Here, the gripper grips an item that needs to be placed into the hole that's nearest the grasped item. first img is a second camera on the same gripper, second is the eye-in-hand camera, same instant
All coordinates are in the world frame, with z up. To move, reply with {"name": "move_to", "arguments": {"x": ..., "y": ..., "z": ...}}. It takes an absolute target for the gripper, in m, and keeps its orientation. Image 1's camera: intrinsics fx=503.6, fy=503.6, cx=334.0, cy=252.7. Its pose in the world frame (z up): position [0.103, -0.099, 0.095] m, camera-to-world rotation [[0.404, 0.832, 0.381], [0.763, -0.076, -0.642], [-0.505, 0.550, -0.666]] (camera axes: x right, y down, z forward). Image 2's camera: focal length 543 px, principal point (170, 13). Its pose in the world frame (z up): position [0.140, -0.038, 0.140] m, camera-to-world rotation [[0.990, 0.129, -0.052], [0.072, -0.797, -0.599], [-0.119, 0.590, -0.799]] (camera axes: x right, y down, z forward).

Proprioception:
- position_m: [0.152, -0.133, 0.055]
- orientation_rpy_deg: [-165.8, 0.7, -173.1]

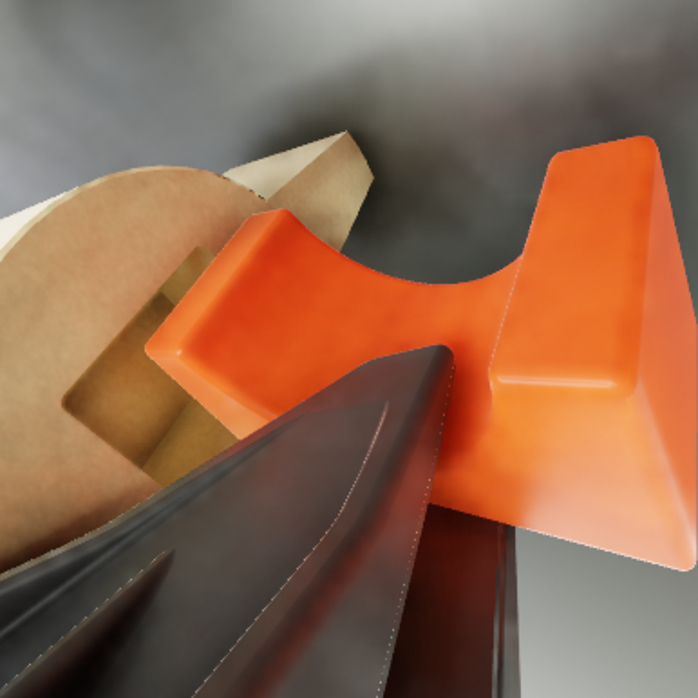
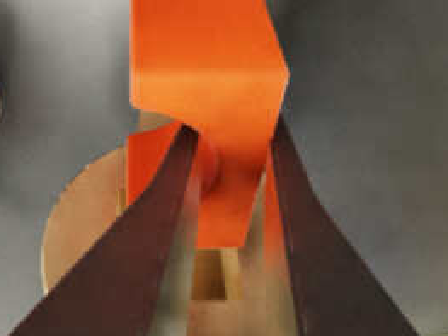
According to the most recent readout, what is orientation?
[-165.8, 0.7, -173.1]
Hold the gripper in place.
{"name": "move_to", "arguments": {"x": 0.152, "y": -0.133, "z": 0.055}}
